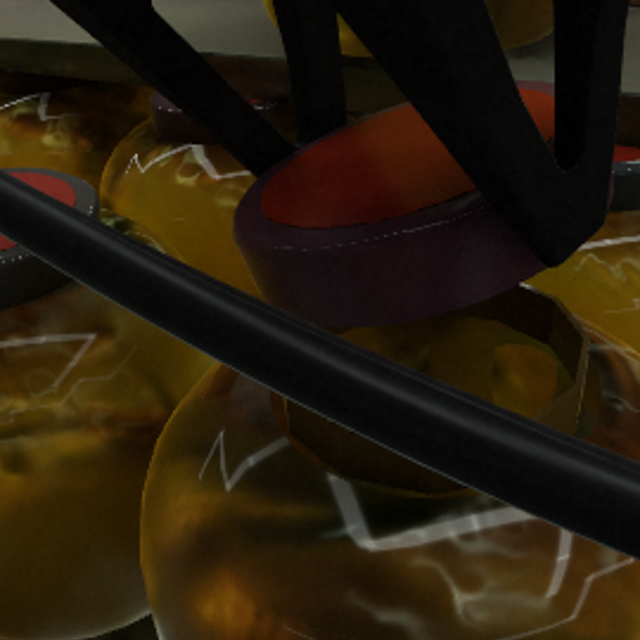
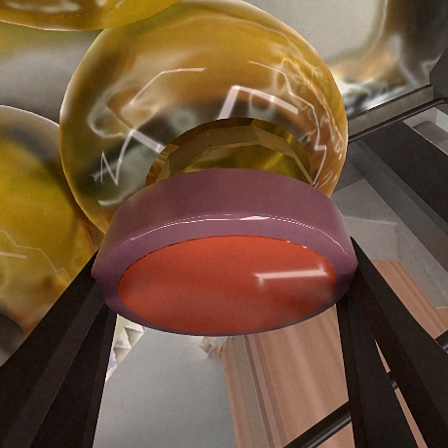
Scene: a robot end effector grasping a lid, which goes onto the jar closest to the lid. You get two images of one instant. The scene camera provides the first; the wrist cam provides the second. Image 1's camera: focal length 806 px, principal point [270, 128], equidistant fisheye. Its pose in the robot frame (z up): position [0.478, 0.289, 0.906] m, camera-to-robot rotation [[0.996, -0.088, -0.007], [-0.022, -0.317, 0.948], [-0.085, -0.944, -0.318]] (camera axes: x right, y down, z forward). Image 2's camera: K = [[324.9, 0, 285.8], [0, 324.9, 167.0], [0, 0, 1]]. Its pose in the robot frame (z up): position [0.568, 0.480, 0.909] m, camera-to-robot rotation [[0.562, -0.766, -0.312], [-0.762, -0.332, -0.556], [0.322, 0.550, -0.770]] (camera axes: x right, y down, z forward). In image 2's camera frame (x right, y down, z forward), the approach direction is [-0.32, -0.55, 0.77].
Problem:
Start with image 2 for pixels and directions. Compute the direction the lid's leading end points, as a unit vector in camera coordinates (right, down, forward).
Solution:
[-0.10, -0.70, 0.70]

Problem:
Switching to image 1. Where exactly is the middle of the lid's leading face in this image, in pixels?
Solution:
[431, 219]

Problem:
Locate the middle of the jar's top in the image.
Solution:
[432, 341]

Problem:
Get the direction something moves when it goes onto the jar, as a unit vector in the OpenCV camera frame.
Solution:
[0.09, 0.94, 0.32]

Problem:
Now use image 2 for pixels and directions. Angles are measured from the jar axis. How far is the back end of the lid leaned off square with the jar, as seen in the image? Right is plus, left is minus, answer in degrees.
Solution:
-14°

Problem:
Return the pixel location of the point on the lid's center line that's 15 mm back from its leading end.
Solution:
[233, 294]

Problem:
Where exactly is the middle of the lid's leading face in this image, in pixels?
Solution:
[233, 248]

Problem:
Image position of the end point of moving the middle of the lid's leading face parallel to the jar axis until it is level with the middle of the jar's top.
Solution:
[221, 202]

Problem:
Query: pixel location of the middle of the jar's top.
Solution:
[238, 211]

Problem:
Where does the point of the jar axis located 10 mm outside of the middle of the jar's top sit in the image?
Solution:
[244, 229]

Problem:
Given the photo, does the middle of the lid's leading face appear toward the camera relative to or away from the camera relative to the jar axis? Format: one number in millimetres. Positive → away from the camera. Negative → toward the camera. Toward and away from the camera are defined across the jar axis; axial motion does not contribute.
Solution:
-6.5

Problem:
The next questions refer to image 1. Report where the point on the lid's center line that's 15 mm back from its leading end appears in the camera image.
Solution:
[408, 149]

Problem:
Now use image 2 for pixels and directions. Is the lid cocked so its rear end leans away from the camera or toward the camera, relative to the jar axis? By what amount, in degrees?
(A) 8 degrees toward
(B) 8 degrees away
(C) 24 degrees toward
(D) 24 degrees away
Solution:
B

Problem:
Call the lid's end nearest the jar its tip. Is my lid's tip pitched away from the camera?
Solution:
No.

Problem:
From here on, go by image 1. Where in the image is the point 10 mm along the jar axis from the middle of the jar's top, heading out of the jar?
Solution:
[433, 298]

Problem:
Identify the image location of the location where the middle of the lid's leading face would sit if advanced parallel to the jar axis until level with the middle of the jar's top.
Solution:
[431, 319]

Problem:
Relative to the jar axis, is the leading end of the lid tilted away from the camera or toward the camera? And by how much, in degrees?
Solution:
toward, 1 degree
